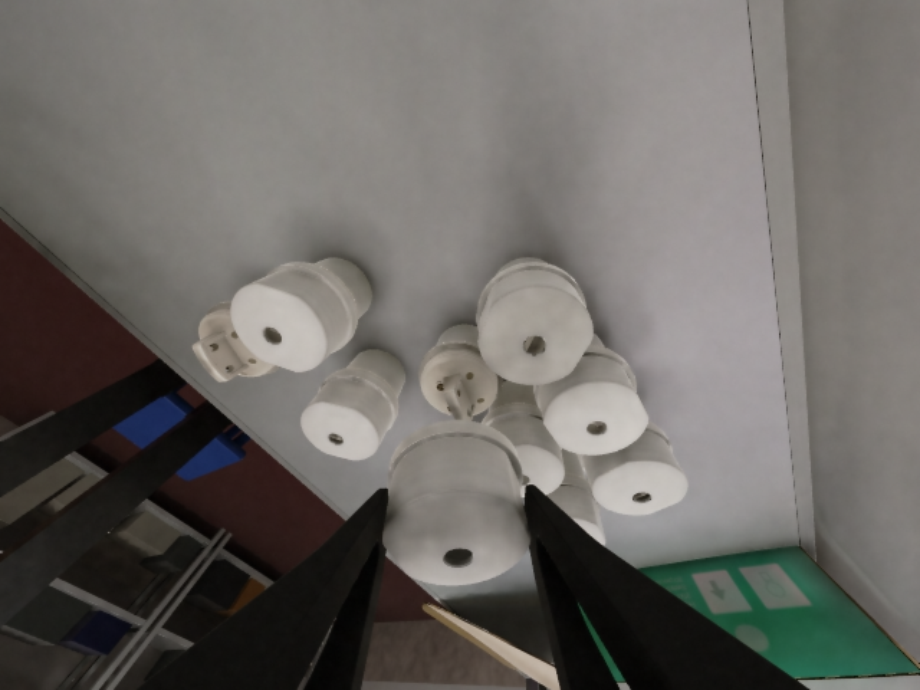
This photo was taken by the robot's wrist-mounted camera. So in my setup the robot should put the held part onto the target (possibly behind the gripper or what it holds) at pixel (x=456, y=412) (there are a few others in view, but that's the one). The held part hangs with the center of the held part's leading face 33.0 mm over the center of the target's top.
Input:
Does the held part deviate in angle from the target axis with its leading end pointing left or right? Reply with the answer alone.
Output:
left

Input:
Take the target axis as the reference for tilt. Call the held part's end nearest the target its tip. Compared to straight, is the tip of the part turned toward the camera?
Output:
No

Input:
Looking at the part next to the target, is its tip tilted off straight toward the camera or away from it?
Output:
Its tip is tilted off away from the camera.
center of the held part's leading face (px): (455,471)
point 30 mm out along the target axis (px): (446,463)
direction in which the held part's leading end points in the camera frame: [-0.05, -0.41, 0.91]
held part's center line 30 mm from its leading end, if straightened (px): (440,558)
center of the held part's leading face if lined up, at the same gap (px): (444,470)
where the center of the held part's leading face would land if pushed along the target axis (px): (465,412)
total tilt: 12 degrees
